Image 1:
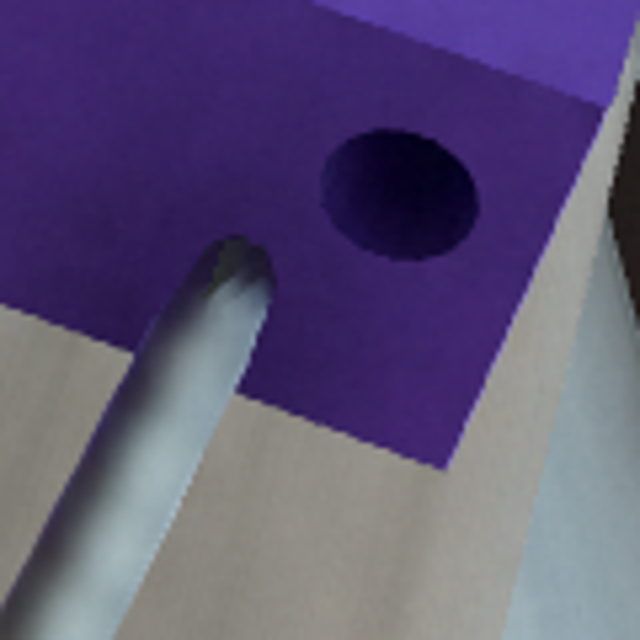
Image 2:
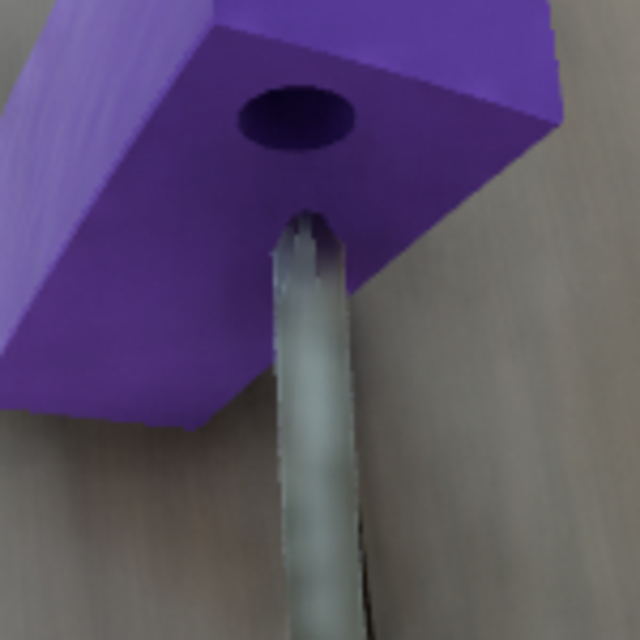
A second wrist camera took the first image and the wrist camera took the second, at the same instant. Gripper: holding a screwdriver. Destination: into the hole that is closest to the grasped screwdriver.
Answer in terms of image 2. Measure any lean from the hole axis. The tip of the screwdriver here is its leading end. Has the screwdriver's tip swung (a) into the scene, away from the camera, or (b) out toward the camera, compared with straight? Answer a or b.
b
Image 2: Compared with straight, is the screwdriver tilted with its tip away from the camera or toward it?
It's tilted with its tip toward the camera.
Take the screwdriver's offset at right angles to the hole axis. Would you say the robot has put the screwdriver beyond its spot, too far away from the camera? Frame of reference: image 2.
Yes
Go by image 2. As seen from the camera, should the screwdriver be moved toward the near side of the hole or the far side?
near
